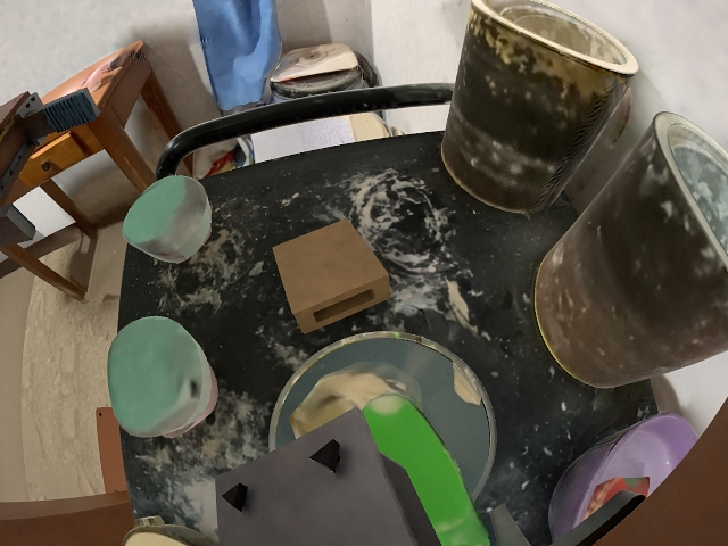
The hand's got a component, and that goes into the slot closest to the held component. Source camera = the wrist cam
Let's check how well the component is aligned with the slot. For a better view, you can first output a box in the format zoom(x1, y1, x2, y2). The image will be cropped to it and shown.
zoom(180, 136, 590, 546)
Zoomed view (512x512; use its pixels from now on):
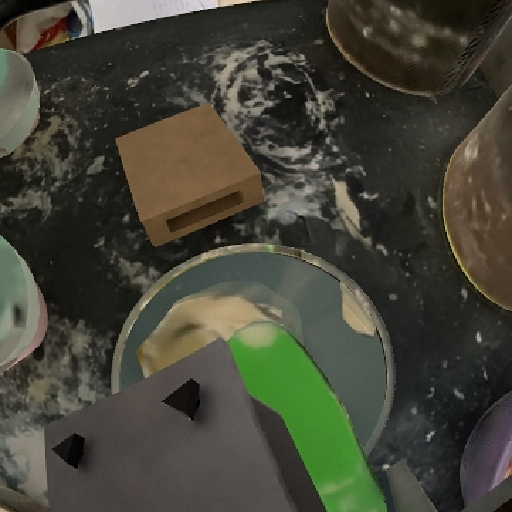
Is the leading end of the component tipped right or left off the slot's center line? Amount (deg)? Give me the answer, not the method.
left, 1 deg
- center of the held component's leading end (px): x=248, y=324
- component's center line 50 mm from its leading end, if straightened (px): x=320, y=460
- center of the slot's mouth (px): x=205, y=211
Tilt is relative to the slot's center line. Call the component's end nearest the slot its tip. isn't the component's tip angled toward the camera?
yes
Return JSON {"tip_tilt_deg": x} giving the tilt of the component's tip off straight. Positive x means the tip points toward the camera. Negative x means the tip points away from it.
{"tip_tilt_deg": 9}
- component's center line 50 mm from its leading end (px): x=323, y=459
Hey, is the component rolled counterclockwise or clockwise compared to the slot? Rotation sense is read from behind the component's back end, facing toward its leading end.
clockwise
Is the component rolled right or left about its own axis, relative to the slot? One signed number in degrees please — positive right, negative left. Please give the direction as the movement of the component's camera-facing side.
15
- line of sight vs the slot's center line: 47 deg
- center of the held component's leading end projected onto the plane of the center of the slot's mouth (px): x=195, y=216
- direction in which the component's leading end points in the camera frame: [-0.42, -0.67, 0.61]
